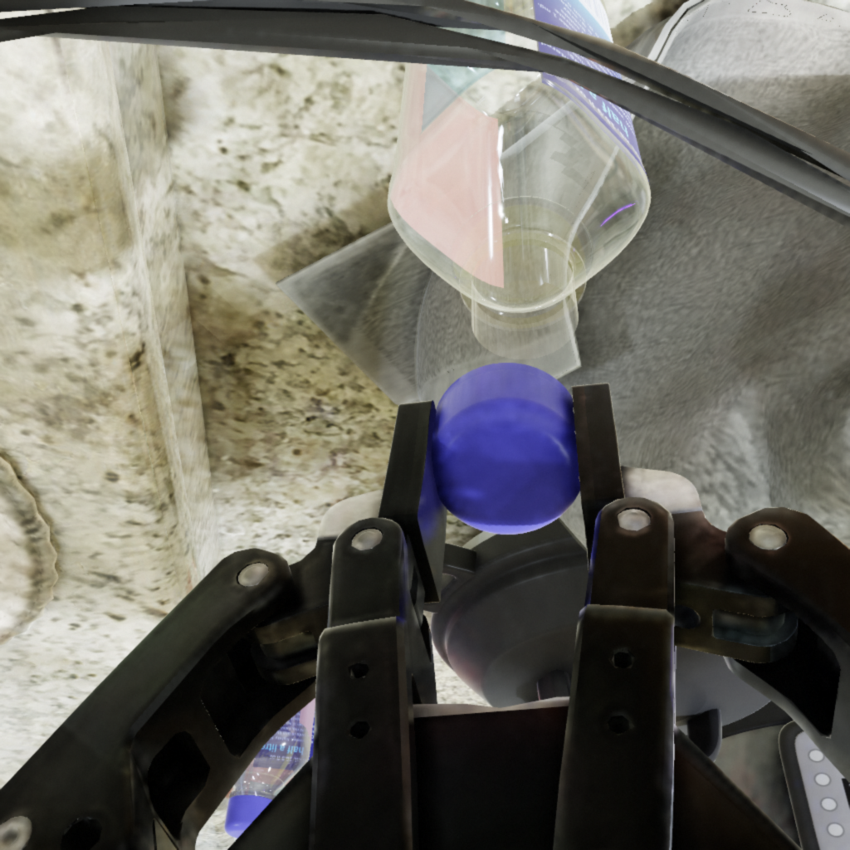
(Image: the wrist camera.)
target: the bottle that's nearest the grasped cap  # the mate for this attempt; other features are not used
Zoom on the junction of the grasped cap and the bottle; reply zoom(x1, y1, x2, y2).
zoom(400, 230, 740, 570)
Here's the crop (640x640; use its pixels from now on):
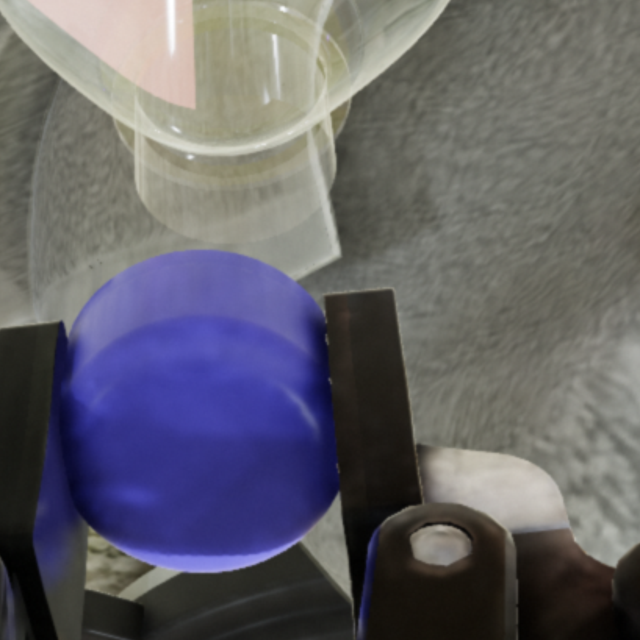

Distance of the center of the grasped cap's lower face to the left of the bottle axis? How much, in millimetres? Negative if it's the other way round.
5.0

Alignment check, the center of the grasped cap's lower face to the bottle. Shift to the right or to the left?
right

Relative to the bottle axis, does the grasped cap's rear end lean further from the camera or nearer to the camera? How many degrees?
nearer, 21.1°

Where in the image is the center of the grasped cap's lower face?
[200, 374]

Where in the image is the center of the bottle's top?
[234, 173]

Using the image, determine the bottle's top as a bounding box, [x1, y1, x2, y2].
[133, 94, 336, 244]

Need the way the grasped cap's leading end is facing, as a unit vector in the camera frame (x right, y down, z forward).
[0.08, -0.47, 0.88]

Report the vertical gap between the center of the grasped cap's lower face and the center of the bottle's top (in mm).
33.7 mm
